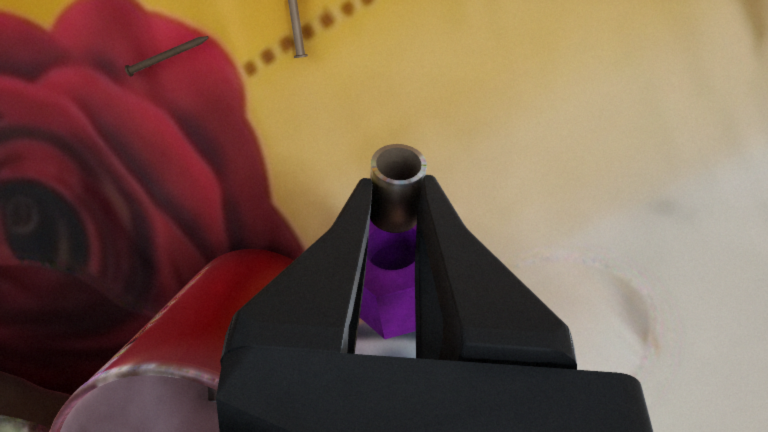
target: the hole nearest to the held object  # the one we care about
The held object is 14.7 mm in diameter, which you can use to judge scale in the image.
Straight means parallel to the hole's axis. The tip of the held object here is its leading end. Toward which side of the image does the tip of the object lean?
Left
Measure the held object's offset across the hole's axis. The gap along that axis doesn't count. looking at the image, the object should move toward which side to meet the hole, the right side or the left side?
the left side
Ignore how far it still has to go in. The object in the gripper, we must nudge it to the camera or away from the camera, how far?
Away from the camera, 0.6 mm.
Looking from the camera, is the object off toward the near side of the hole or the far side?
Near side
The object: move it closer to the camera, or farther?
Farther
